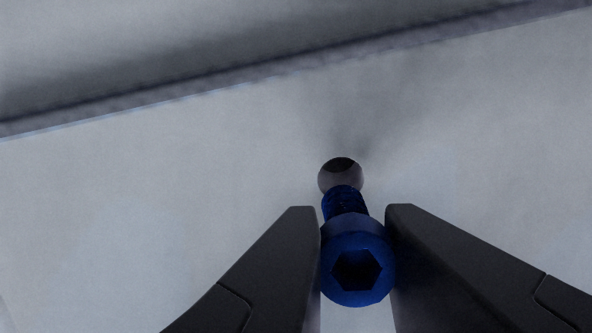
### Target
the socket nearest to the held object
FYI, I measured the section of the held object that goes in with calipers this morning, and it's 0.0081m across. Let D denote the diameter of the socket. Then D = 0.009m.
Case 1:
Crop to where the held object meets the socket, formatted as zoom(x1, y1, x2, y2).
zoom(250, 130, 430, 310)
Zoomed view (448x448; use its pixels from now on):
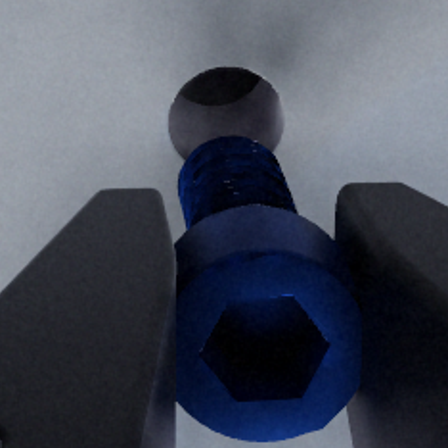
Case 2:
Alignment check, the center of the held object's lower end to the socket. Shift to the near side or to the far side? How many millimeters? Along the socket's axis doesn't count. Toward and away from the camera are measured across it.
1.6 mm to the near side
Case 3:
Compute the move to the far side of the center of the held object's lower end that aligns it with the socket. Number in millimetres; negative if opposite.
-1.6
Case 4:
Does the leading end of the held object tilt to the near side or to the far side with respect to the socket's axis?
Far side
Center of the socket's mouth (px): x=226, y=121
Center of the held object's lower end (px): x=230, y=183
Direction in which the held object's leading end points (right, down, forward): [-0.01, -0.29, 0.96]
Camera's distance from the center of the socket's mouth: 13.5 cm
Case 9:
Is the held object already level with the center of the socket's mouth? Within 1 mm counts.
No
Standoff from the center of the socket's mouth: 7.8 mm
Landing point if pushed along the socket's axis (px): x=223, y=141
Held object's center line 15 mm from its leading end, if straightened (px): x=247, y=279
